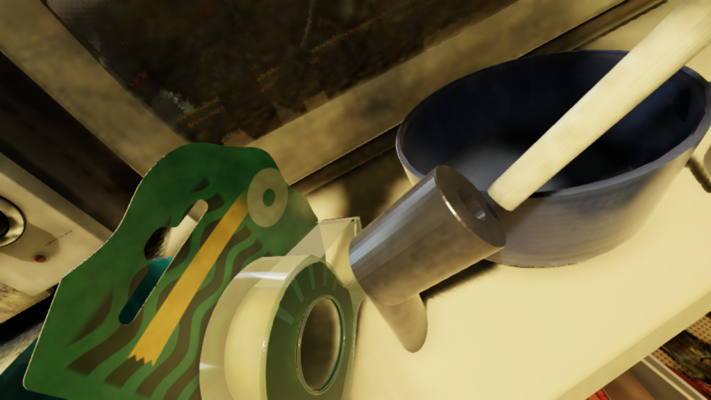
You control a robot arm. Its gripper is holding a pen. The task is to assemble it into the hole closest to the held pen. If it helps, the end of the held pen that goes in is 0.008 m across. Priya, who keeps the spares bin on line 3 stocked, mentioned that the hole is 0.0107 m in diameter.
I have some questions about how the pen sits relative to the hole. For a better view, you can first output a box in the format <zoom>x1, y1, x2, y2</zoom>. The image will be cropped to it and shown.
<zoom>400, 80, 610, 290</zoom>
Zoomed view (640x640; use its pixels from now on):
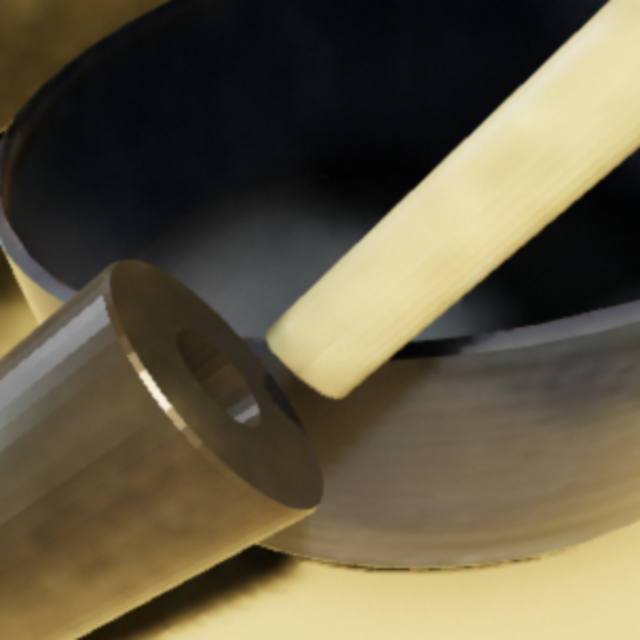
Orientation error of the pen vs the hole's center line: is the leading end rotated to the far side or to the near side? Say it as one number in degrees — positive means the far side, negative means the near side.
2
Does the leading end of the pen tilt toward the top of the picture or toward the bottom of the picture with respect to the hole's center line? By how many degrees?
9° down
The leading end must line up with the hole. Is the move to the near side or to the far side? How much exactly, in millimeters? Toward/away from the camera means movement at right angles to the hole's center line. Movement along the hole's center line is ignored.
0.5 mm to the near side
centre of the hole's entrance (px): (218, 375)
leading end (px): (300, 366)
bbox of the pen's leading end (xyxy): [262, 333, 340, 401]
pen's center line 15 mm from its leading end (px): (453, 228)
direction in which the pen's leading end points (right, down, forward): [-0.47, 0.69, 0.55]
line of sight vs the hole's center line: 72°
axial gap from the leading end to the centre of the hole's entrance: 5.8 mm
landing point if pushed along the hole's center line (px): (243, 404)
